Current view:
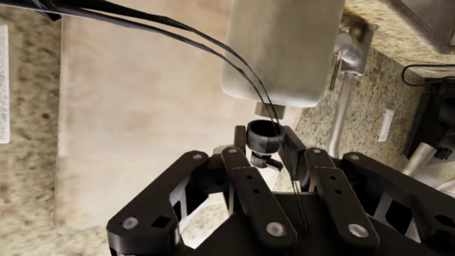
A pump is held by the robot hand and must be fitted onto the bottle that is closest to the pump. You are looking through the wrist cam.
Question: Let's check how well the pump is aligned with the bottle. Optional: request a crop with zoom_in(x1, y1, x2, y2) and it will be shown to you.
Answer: zoom_in(210, 80, 320, 190)
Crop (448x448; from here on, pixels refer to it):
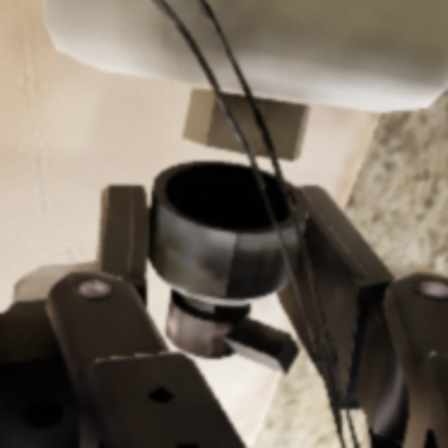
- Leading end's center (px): (230, 192)
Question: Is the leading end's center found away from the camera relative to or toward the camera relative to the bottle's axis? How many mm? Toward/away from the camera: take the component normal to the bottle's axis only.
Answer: Unclear from this view: somewhere between 19.0 mm toward and 0.0 mm. I'd look again from closer, or from another side.
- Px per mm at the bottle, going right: 6.1
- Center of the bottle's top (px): (240, 148)
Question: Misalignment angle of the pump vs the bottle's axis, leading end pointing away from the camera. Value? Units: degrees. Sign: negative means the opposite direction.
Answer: -23
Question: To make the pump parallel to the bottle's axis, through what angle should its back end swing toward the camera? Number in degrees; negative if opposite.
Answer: 23
